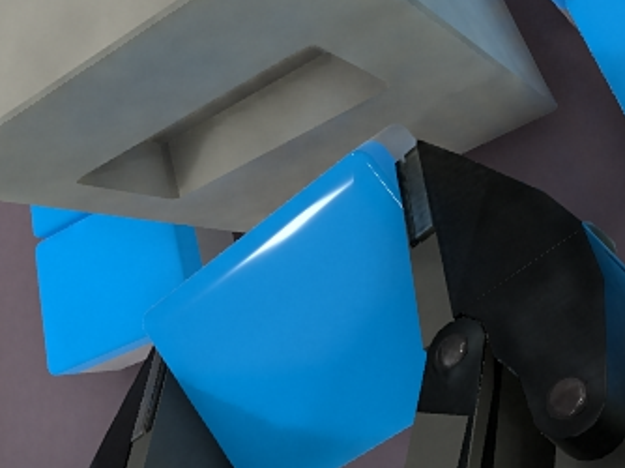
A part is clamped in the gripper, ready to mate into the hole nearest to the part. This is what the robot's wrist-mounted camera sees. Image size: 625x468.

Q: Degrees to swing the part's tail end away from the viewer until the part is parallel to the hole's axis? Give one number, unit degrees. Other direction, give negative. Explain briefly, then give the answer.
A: If it were straight, the part would be seen about 74° from end-on
It's seen about 89° from end-on
Its tail end leans 89 - 74 = 15° away from the viewer, so its leading end points toward the viewer
Final answer: -15
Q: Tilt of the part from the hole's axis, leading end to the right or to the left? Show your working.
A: Leading end at (270, 216)
30 mm back along its center line: (379, 366)
If it were straight, that would be at (321, 401)
The difference has a component of 67.1 px to the right
At about 6.25 px/mm, that's 67.1 / 6.25 = 10.7 mm
Its tail end leans asin(10.7 / 30) = 21° that way, so its leading end points to the left
Final answer: left
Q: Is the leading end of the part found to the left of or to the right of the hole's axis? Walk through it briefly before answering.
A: Leading end at (270, 216), hole at (232, 133)
Gap along the axis ≈ 15.2 mm
Pushed straight in, it lands at (248, 137)
Its miss has a component of 14.4 px to the right
Scale that way ≈ 5.53 px/mm
Offset = 14.4 / 5.53 = 2.6 mm
Final answer: right
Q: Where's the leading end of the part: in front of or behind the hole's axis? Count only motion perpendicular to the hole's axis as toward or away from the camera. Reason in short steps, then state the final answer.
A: Leading end at (270, 216), hole at (232, 133)
Gap along the axis ≈ 15.2 mm
Pushed straight in, it lands at (248, 137)
Its miss has a component of 7.6 px away from the viewer
Scale that way ≈ 2.1 px/mm
Offset = 7.6 / 2.1 = 3.6 mm
Final answer: behind
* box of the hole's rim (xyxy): [70, 42, 393, 200]
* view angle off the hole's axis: 68°
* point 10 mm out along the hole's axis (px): (246, 186)
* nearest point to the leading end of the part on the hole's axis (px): (254, 214)
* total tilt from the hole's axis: 26°
